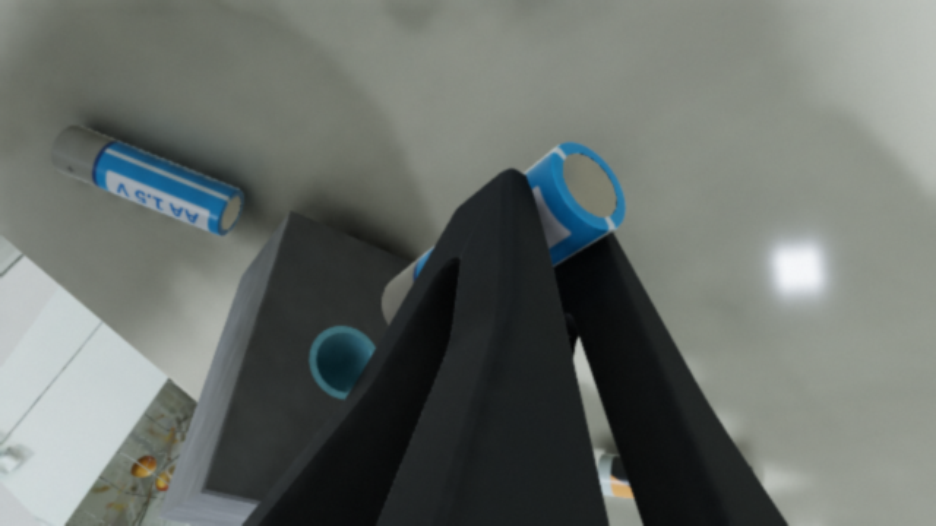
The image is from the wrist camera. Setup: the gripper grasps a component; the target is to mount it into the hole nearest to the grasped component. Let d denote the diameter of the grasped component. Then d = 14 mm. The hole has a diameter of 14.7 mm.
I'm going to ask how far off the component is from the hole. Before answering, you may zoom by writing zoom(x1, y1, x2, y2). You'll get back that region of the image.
zoom(180, 70, 630, 520)
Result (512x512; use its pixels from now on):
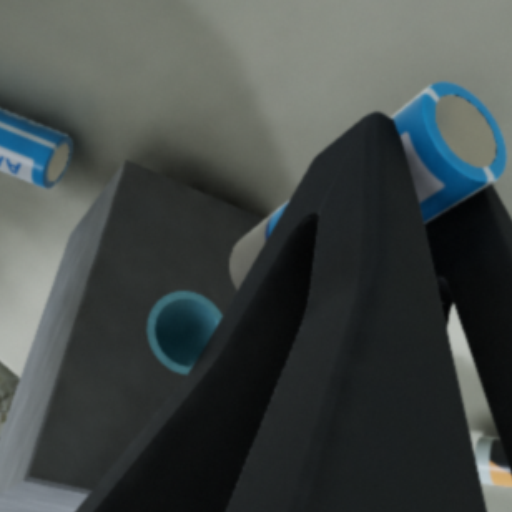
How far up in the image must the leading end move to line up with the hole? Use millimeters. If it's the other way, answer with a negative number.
1.0
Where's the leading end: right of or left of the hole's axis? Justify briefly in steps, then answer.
Leading end at (261, 275), hole at (188, 332)
Gap along the axis ≈ 34.5 mm
Pushed straight in, it lands at (179, 334)
Its miss has a component of 9.0 px left
Scale that way ≈ 4.59 px/mm
Offset = 9.0 / 4.59 = 2.0 mm
Answer: left
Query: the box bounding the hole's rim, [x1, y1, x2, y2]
[155, 298, 220, 366]
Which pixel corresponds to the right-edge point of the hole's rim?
(220, 339)
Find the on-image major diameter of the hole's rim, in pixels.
71
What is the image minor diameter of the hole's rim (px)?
63
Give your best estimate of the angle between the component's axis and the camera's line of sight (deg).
37
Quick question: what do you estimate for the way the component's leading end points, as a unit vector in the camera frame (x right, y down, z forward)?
[-0.56, 0.41, 0.72]
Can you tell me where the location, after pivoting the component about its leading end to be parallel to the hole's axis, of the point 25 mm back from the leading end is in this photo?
(345, 214)
